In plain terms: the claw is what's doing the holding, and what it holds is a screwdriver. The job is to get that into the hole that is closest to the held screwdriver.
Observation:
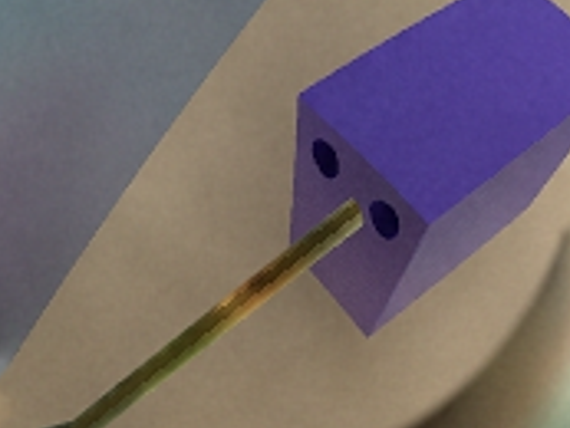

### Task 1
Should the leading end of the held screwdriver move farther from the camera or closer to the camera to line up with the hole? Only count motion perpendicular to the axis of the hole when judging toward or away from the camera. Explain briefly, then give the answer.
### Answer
Leading end at (357, 211), hole at (384, 219)
Gap along the axis ≈ 3.3 mm
Pushed straight in, it lands at (375, 198)
Its miss has a component of 5.6 px closer to the camera
Scale that way ≈ 3.18 px/mm
Offset = 5.6 / 3.18 = 1.8 mm
Final answer: farther
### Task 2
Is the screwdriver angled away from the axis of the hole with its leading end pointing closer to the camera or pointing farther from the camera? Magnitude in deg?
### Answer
7 degrees closer
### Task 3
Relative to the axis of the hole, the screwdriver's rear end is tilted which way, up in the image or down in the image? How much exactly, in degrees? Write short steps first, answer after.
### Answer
Leading end at (357, 211)
30 mm back along its center line: (176, 352)
If it were straight, that would be at (172, 347)
The difference has a component of 5.8 px down in the image
At about 8.03 px/mm, that's 5.8 / 8.03 = 0.7 mm
Its rear end leans asin(0.7 / 30) = 1° that way, so its leading end points up in the image
Final answer: 1 degree down
